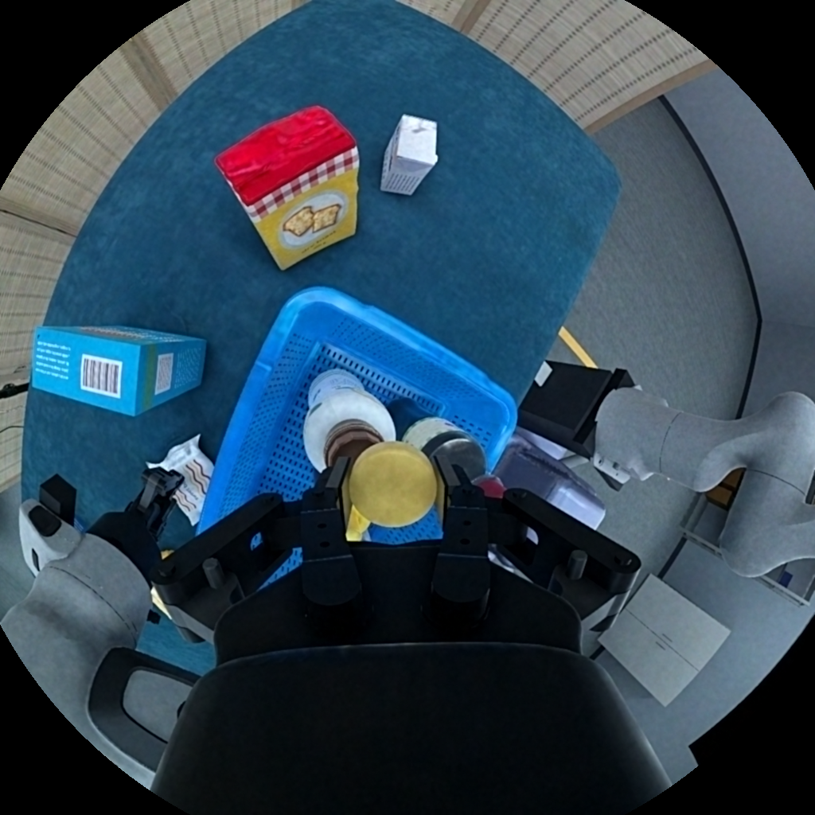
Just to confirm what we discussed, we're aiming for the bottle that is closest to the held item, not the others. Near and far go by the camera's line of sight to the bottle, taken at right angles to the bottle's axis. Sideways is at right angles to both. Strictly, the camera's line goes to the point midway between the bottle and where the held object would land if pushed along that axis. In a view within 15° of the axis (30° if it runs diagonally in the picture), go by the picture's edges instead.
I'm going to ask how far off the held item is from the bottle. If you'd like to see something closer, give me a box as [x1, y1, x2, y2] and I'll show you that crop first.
[320, 400, 500, 580]
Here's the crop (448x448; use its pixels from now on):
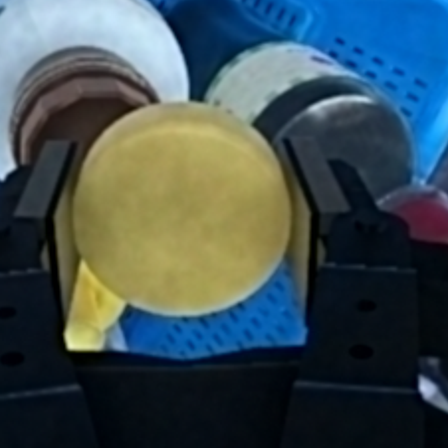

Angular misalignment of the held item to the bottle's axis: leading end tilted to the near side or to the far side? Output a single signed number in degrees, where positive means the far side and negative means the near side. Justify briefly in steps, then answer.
Leading end at [181, 195]
10 mm back along its center line: [181, 218]
If it were straight, that would be at [194, 218]
The difference has a component of 4.2 px to the near side
At about 4.63 px/mm, that's 4.2 / 4.63 = 0.9 mm
Its tail end leans asin(0.9 / 10) = 5° that way, so its leading end points to the far side
Answer: 5

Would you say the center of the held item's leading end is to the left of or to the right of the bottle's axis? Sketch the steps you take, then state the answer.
Leading end at [181, 195], bottle at [98, 161]
Gap along the axis ≈ 26.9 mm
Pushed straight on, it lands at [153, 146]
Its miss has a component of 57.3 px right
Scale that way ≈ 4.39 px/mm
Offset = 57.3 / 4.39 = 13.1 mm
Answer: right

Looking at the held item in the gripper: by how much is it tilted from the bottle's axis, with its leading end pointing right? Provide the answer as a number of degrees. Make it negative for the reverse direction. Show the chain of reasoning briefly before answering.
Leading end at [181, 195]
10 mm back along its center line: [181, 218]
If it were straight, that would be at [194, 218]
The difference has a component of 11.6 px left
At about 5.38 px/mm, that's 11.6 / 5.38 = 2.2 mm
Its tail end leans asin(2.2 / 10) = 13° that way, so its leading end points right
Answer: 13
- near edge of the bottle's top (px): [67, 96]
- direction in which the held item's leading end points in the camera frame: [-0.04, -0.21, 0.98]
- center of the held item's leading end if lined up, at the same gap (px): [117, 214]
